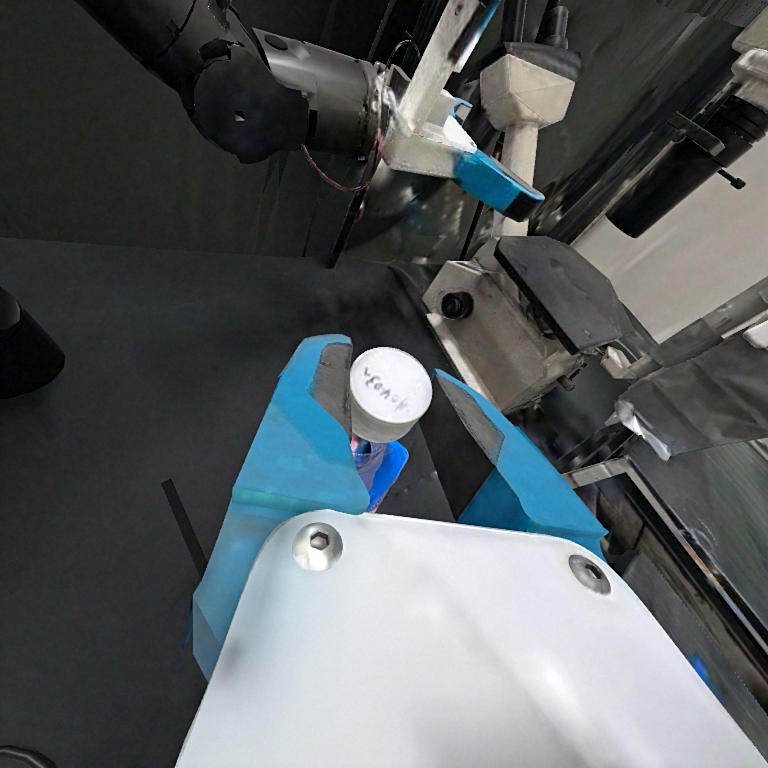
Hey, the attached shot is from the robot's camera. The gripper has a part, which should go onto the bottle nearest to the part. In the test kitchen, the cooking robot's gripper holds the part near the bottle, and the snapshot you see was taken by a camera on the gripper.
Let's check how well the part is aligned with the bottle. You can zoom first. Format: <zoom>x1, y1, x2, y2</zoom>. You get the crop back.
<zoom>300, 340, 430, 470</zoom>
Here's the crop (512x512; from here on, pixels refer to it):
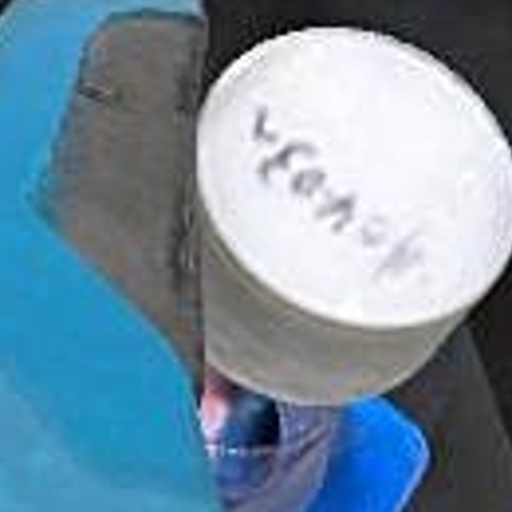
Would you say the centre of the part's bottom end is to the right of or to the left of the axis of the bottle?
right
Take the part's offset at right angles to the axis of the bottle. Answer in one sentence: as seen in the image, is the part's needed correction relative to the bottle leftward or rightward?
Its needed correction is leftward.
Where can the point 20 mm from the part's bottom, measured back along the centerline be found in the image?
(355, 181)
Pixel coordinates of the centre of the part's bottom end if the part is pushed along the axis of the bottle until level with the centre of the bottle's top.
(272, 303)
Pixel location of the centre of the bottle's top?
(243, 339)
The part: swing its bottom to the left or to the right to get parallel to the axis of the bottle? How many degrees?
left, 5 degrees
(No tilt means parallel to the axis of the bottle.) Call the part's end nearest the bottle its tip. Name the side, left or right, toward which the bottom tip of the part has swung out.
right
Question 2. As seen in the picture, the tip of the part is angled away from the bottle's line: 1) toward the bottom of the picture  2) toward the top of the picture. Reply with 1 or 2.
2
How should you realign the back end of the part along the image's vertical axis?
Tilt it up
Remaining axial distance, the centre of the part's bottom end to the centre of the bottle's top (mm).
15.7 mm
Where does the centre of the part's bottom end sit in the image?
(309, 253)
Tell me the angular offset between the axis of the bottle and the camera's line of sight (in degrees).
29 degrees
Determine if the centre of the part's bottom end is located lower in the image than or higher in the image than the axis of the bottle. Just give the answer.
higher
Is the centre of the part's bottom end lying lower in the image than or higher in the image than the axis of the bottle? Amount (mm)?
higher, 6.1 mm
